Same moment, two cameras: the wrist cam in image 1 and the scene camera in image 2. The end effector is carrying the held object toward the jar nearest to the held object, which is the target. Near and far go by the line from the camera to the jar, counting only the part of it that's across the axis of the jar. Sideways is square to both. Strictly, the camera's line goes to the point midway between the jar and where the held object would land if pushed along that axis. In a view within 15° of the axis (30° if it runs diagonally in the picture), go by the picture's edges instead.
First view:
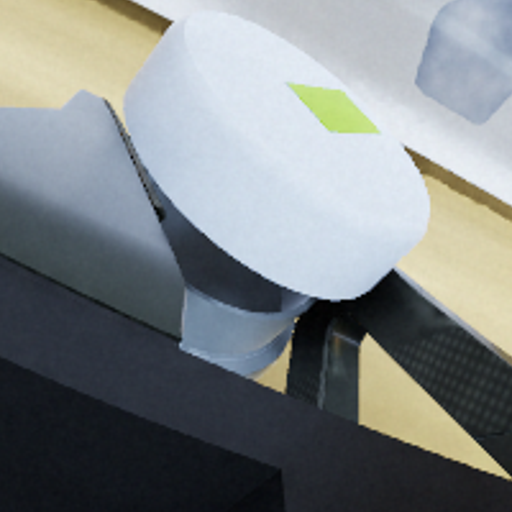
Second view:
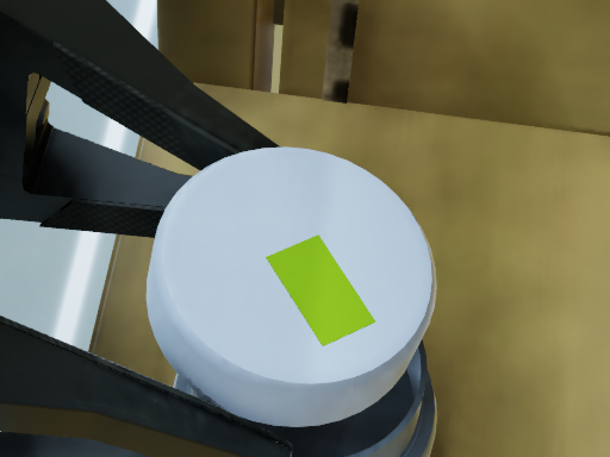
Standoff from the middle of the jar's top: 12.5 mm
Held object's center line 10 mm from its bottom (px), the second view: (294, 272)
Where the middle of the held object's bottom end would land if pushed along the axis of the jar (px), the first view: (211, 229)
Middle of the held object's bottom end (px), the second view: (284, 302)
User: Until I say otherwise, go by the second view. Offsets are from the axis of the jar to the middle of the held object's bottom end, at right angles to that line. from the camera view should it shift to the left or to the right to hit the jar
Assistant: to the right
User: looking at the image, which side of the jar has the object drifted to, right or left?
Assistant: left
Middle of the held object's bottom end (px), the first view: (255, 179)
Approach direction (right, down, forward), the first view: [-0.55, 0.64, 0.54]
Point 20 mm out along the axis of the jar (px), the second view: (316, 296)
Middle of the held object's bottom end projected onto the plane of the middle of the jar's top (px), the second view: (281, 341)
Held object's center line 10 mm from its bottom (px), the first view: (296, 131)
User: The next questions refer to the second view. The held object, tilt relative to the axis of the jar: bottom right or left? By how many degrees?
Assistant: Left, 7°
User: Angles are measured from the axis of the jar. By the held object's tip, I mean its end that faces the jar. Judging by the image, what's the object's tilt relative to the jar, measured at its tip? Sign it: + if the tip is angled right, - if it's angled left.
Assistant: -7°
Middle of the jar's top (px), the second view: (309, 360)
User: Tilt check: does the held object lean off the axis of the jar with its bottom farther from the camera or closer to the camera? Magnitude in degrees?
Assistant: Farther, 4°
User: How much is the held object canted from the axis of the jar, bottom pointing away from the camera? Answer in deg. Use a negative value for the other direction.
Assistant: 4
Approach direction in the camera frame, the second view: [-0.06, 0.59, 0.81]
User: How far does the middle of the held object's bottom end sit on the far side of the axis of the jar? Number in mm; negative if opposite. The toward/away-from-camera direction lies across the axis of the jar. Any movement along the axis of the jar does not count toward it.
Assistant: 3.3
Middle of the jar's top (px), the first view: (227, 212)
